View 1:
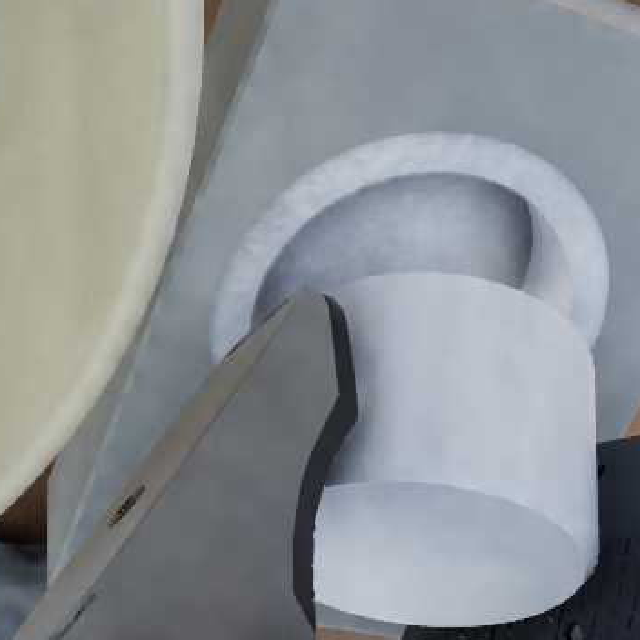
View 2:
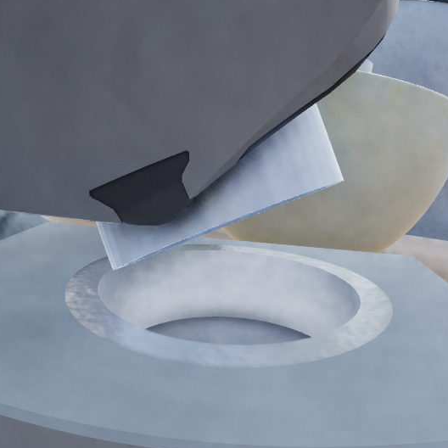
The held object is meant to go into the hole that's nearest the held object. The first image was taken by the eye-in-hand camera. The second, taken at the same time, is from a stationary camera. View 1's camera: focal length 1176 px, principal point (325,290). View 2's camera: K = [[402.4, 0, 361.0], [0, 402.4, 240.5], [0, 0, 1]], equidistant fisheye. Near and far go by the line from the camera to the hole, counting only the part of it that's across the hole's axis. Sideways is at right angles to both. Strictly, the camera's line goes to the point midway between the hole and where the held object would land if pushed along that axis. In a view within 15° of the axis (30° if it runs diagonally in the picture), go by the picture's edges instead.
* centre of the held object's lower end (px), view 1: (432,370)
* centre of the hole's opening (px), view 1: (414,321)
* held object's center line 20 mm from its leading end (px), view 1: (421,526)
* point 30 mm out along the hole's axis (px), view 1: (490,480)
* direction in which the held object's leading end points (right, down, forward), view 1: [0.12, -0.79, 0.61]
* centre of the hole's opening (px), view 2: (229,283)
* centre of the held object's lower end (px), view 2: (228,223)
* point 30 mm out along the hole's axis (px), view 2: (249,84)
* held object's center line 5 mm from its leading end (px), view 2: (216,192)
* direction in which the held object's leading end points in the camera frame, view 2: [0.33, 0.93, 0.14]
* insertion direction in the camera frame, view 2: [-0.14, 0.97, 0.19]
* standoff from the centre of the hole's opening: 9.3 mm
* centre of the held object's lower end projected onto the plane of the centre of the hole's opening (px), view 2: (224,283)
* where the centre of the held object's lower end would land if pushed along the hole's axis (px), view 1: (412,327)

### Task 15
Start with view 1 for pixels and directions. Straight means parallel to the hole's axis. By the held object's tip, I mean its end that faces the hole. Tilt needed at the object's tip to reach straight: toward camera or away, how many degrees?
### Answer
Away, 13°

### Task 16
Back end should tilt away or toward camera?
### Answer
toward

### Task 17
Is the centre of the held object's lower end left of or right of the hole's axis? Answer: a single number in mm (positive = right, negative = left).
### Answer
-0.5

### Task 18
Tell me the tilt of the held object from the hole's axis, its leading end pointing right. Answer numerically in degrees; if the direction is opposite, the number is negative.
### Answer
+24

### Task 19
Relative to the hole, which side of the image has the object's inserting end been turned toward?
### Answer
Right
